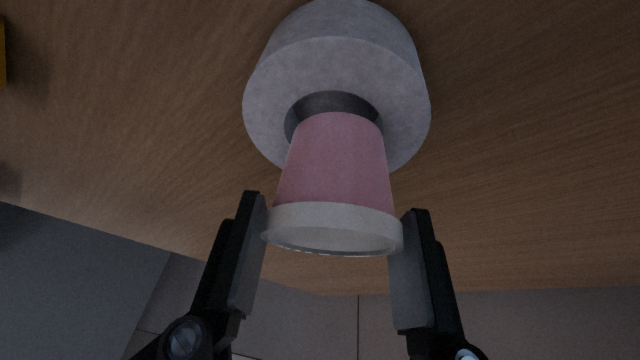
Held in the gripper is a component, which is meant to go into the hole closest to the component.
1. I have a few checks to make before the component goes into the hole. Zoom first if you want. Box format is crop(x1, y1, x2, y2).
crop(220, 60, 460, 300)
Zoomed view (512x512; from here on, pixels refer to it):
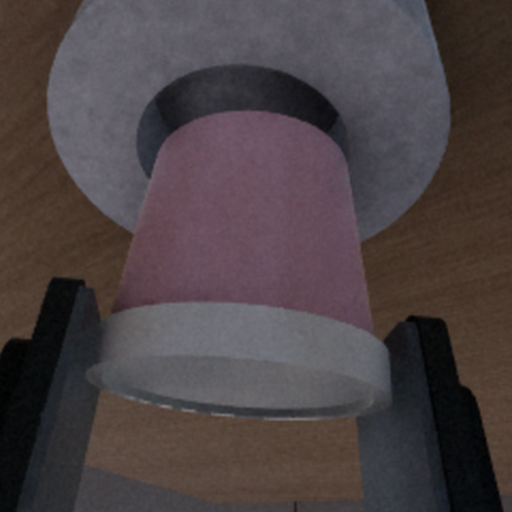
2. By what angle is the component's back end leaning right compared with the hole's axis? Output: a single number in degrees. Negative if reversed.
1
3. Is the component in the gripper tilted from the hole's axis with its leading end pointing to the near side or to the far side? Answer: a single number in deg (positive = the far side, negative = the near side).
-9
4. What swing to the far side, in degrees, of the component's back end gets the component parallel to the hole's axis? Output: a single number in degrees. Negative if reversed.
-9
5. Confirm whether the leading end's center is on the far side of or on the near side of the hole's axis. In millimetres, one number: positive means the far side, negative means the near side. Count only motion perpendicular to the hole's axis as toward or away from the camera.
0.9
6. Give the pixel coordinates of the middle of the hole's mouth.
x=240, y=158
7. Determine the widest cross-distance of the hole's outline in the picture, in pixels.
213 px
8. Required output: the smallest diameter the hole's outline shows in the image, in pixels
160 px
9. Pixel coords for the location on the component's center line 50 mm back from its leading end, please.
x=234, y=395
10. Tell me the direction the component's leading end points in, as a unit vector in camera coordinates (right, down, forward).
[0.09, -0.90, 0.44]
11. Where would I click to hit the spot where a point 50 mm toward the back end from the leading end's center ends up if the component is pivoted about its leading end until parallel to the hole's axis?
x=231, y=382
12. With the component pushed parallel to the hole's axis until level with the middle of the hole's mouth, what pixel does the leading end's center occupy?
x=251, y=162
